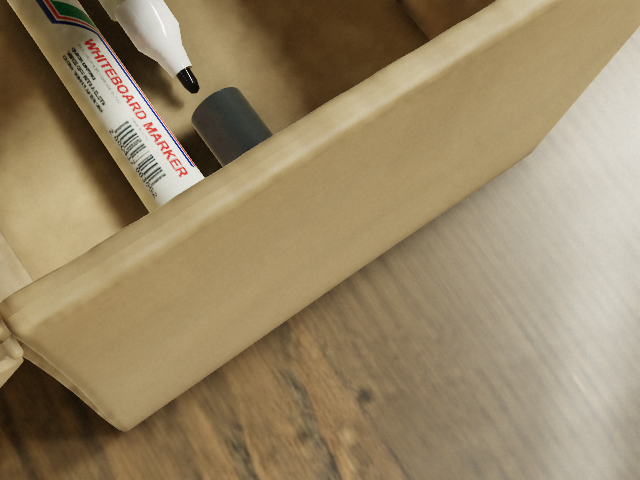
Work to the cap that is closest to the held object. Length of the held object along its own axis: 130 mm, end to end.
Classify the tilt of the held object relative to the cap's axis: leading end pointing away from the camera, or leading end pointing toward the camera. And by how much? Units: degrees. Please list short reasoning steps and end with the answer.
Leading end at [197, 93]
20 mm back along its center line: [152, 28]
If it were straight, that would be at [155, 37]
The difference has a component of 10.5 px toward the camera
At about 2.08 px/mm, that's 10.5 / 2.08 = 5.0 mm
Its back end leans asin(5.0 / 20) = 14° that way, so its leading end points away from the camera
=> Away, 14 degrees

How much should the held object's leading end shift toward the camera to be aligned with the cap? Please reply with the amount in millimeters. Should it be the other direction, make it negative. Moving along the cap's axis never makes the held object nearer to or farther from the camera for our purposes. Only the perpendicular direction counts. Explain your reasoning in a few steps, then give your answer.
Leading end at [197, 93], cap at [215, 107]
Gap along the axis ≈ 6.6 mm
Pushed straight in, it lands at [211, 112]
Its miss has a component of 1.4 px away from the camera
Scale that way ≈ 1.64 px/mm
Offset = 1.4 / 1.64 = 0.9 mm
=> 0.9
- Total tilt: 15 degrees
